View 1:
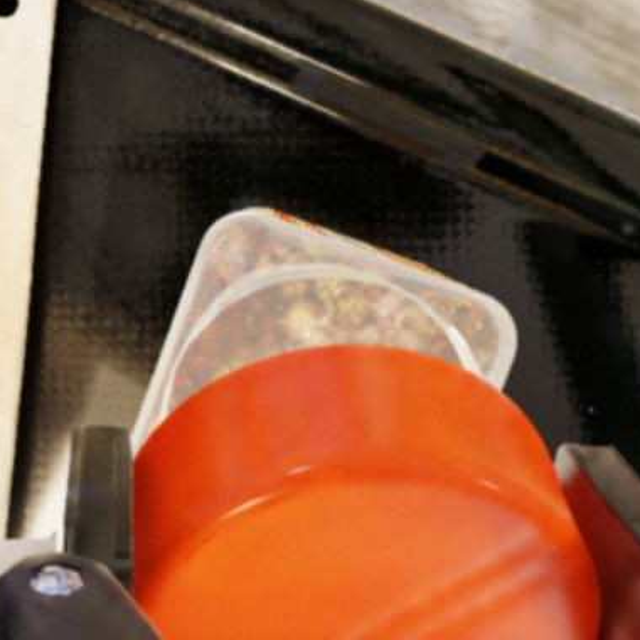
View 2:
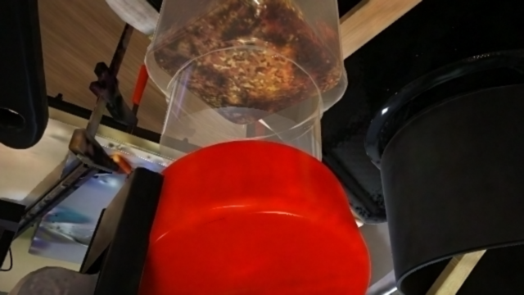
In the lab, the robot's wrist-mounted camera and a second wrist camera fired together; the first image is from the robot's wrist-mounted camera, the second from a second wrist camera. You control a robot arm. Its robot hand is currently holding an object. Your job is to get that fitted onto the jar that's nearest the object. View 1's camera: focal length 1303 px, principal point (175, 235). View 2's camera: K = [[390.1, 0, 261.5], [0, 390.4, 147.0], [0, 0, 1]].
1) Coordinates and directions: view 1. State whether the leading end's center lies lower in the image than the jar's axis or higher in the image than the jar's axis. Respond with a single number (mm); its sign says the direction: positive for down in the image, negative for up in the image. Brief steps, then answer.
Leading end at (335, 529), jar at (326, 447)
Gap along the axis ≈ 25.3 mm
Pushed straight on, it lands at (325, 483)
Its miss has a component of 36.2 px down in the image
Scale that way ≈ 6.68 px/mm
Offset = 36.2 / 6.68 = 5.4 mm
Answer: 5.4

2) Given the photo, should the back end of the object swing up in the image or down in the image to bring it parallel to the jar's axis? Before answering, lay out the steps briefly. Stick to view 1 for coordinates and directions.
Leading end at (335, 529)
10 mm back along its center line: (346, 583)
If it were straight, that would be at (339, 551)
The difference has a component of 34.5 px down in the image
At about 8.11 px/mm, that's 34.5 / 8.11 = 4.3 mm
Its back end leans asin(4.3 / 10) = 25° that way, so its leading end points up in the image
Answer: Up

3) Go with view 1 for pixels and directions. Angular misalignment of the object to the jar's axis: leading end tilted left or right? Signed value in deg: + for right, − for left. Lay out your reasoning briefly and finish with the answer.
Leading end at (335, 529)
10 mm back along its center line: (346, 583)
If it were straight, that would be at (339, 551)
The difference has a component of 7.2 px right
At about 8.26 px/mm, that's 7.2 / 8.26 = 0.9 mm
Its back end leans asin(0.9 / 10) = 5° that way, so its leading end points left
Answer: -5
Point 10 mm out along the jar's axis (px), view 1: (329, 462)
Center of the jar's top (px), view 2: (240, 158)
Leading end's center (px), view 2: (244, 229)
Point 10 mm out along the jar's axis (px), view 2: (238, 186)
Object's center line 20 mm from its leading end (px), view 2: (252, 291)
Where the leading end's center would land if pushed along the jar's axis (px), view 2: (250, 151)
